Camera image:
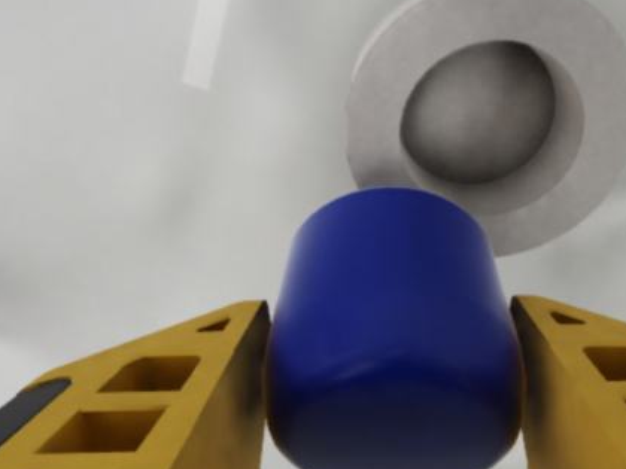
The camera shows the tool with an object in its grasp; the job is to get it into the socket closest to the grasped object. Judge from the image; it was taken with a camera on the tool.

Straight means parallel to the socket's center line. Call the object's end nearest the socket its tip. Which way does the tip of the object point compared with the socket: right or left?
Right
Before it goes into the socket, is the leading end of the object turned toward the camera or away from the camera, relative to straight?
toward
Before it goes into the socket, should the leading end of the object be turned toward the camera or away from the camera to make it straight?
away
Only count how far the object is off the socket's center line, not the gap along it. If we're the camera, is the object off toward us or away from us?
away from us
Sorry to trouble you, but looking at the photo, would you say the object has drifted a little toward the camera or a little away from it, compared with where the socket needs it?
away
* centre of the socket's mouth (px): (491, 133)
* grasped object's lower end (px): (389, 262)
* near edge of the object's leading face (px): (355, 186)
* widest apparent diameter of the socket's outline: 189 px
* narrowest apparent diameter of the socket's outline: 170 px
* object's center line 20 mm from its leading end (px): (391, 341)
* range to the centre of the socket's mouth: 11.8 cm
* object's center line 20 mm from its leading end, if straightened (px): (392, 325)
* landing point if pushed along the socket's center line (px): (387, 217)
